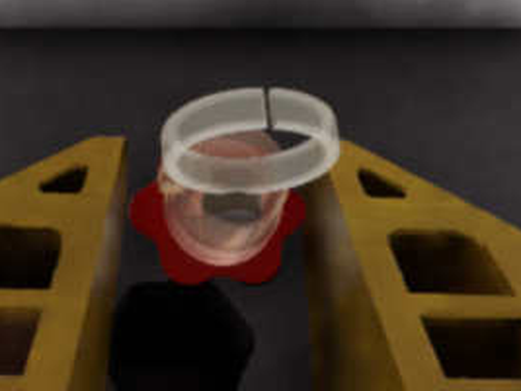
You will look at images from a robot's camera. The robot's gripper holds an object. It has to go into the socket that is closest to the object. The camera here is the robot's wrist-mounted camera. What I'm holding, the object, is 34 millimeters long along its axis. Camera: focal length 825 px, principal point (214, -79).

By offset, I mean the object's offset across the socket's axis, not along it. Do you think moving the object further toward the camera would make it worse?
No
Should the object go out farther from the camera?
No
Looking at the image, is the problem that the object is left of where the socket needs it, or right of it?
It's right of it.
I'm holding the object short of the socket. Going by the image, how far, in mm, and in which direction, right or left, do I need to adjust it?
3.0 mm, left
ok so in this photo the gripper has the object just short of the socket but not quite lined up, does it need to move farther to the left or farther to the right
farther to the left
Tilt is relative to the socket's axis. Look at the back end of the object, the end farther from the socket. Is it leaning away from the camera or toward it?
Toward it
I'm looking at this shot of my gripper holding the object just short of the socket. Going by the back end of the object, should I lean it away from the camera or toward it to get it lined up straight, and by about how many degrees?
Away from the camera, 9°
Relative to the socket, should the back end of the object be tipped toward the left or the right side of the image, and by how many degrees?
Toward the left side, 6 degrees
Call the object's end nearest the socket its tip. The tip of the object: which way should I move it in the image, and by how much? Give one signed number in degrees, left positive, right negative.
-6°
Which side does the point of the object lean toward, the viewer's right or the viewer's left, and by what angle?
The viewer's left, 6°
